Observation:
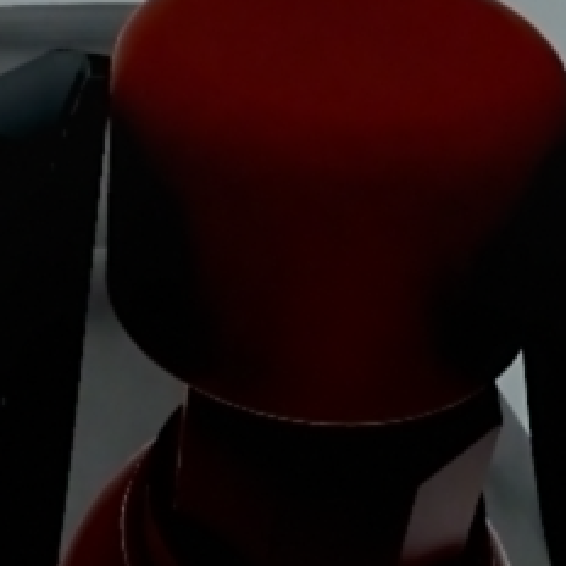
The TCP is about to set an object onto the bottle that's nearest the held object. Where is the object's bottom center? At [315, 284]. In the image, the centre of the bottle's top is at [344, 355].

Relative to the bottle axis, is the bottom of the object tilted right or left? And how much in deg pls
Right, 3°

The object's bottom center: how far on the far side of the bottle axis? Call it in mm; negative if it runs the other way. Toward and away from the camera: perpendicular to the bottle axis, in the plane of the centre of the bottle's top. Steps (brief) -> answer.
Bottom at [315, 284], bottle at [344, 355]
Gap along the axis ≈ 8.5 mm
Pushed straight on, it lands at [300, 366]
Its miss has a component of 20.1 px towards the camera
Scale that way ≈ 9.42 px/mm
Offset = 20.1 / 9.42 = 2.1 mm
=> -2.1

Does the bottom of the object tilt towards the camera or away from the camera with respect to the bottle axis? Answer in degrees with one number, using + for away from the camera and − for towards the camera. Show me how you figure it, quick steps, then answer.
If it were straight, the object would be seen about 48° from end-on
It's seen about 54° from end-on
Its top leans 54 - 48 = 6° away from the camera, so its bottom points towards the camera
=> -6
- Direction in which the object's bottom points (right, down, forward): [-0.05, 0.89, 0.46]
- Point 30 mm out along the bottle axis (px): [411, 28]
